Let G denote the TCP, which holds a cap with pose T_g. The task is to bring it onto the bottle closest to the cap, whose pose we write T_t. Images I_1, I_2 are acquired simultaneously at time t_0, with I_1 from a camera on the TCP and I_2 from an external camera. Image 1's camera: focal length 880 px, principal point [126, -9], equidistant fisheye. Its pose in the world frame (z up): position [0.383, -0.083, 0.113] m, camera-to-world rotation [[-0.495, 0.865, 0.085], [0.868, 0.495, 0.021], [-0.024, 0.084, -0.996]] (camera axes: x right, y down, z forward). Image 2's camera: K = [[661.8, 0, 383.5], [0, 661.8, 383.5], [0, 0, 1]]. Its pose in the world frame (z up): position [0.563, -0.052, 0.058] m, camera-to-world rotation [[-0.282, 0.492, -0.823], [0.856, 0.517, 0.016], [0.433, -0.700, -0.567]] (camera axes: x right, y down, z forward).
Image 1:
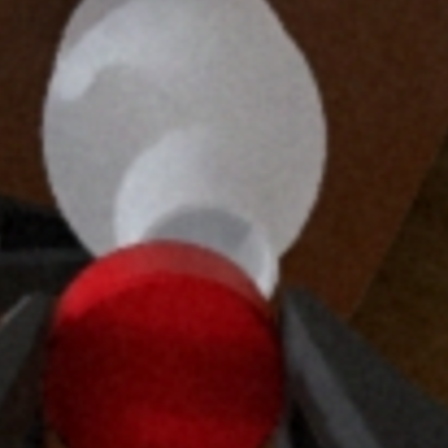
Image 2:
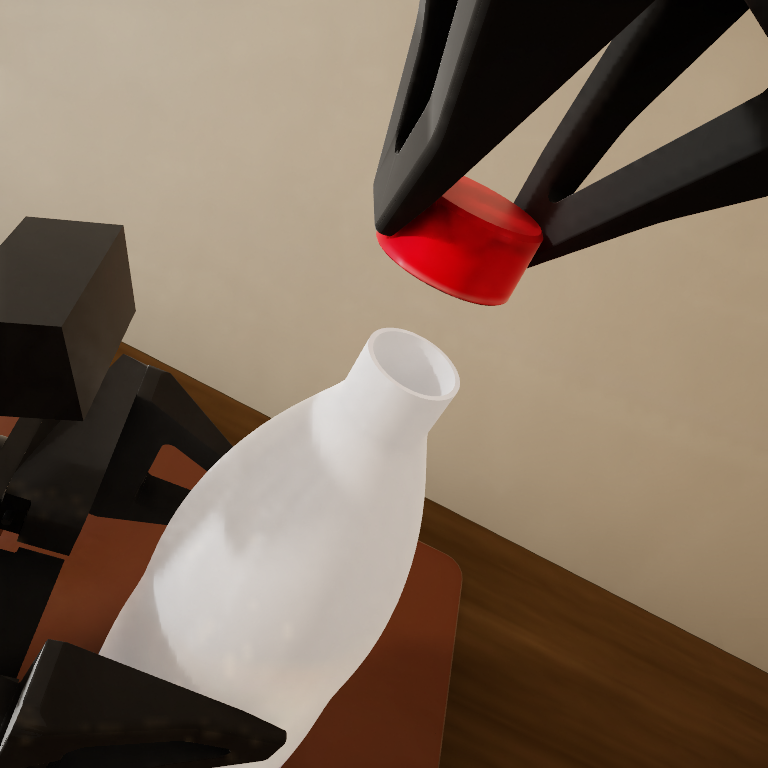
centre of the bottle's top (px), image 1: [205, 270]
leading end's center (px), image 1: [163, 345]
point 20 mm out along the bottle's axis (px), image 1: [213, 322]
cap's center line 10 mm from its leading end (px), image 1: [164, 373]
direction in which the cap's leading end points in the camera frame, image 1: [0.02, 0.03, 1.00]
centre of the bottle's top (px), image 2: [415, 362]
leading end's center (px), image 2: [442, 264]
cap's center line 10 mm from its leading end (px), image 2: [465, 222]
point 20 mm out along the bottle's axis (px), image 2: [456, 296]
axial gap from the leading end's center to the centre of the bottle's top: 26 mm
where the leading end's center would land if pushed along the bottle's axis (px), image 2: [387, 356]
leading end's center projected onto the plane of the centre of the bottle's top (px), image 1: [160, 272]

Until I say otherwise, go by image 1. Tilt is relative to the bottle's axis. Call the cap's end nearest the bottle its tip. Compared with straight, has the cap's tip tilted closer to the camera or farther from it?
Farther from the camera.

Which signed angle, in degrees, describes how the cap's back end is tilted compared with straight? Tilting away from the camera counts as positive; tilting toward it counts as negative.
-6°

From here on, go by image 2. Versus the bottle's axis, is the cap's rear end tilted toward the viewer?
no

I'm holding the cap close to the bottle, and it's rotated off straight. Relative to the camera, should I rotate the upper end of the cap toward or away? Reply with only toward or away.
toward
